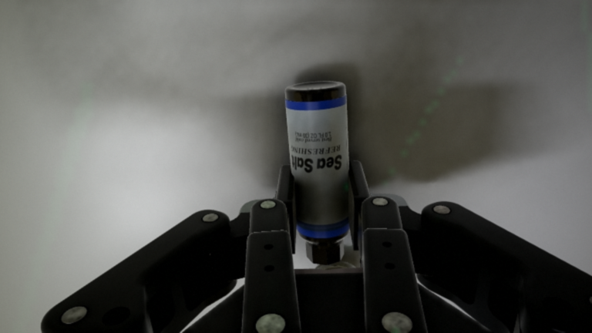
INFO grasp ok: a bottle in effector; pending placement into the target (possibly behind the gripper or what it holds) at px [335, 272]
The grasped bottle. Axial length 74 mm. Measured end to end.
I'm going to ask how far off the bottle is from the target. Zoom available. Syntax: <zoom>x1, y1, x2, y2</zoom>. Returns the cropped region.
<zoom>240, 130, 410, 300</zoom>
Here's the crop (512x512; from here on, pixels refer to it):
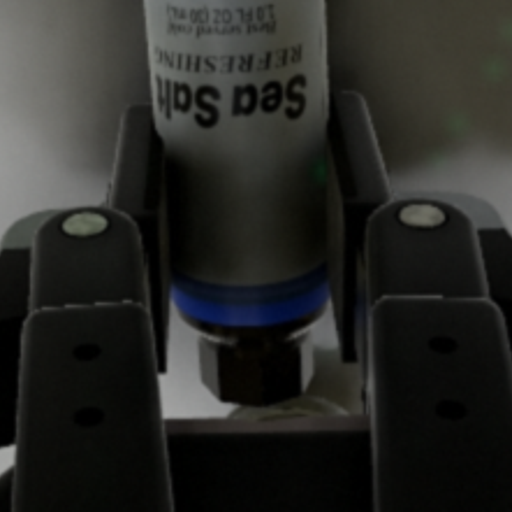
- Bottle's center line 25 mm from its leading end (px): [247, 220]
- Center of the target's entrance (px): [287, 430]

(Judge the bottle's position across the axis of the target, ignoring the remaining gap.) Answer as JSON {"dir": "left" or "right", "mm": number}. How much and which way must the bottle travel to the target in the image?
{"dir": "right", "mm": 4.1}

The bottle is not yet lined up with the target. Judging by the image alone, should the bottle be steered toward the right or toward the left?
Toward the right
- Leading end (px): [257, 376]

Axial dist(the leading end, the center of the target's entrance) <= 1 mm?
No
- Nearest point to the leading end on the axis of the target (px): [285, 382]

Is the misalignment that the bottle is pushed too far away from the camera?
Yes
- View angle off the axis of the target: 56.3°
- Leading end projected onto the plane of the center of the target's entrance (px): [259, 424]
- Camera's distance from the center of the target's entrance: 18.9 cm
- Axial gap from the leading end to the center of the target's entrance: 8.2 mm
